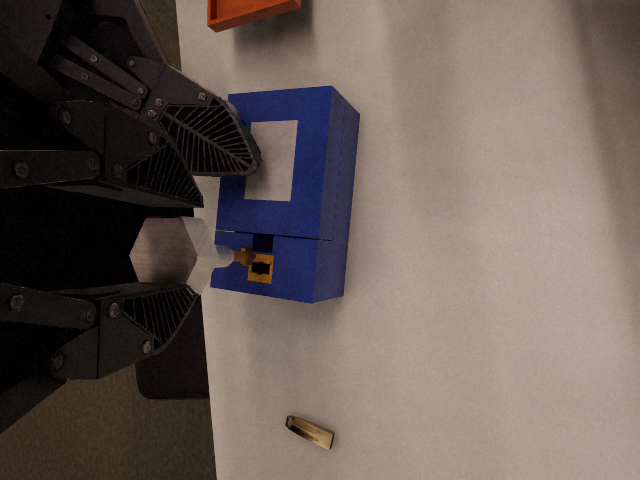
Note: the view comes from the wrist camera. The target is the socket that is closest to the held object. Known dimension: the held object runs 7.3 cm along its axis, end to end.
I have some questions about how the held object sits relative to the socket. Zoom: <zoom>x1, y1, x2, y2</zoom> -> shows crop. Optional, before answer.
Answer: <zoom>200, 210, 300, 310</zoom>
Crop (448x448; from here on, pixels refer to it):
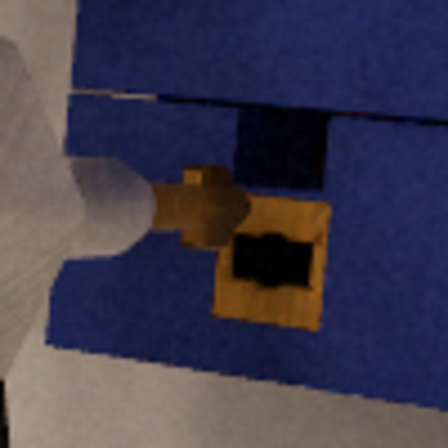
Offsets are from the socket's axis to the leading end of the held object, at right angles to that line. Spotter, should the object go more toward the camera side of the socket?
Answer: No
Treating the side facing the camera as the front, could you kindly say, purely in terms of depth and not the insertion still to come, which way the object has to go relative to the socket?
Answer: Toward the back
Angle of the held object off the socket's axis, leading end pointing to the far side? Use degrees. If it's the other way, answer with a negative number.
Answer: -1
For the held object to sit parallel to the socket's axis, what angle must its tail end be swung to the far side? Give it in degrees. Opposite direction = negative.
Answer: -1
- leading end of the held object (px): (242, 206)
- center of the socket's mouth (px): (270, 260)
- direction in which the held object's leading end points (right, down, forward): [0.42, 0.03, 0.91]
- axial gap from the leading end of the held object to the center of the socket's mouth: 9.3 mm
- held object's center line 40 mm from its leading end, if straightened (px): (49, 203)
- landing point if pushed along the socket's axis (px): (279, 207)
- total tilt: 1°
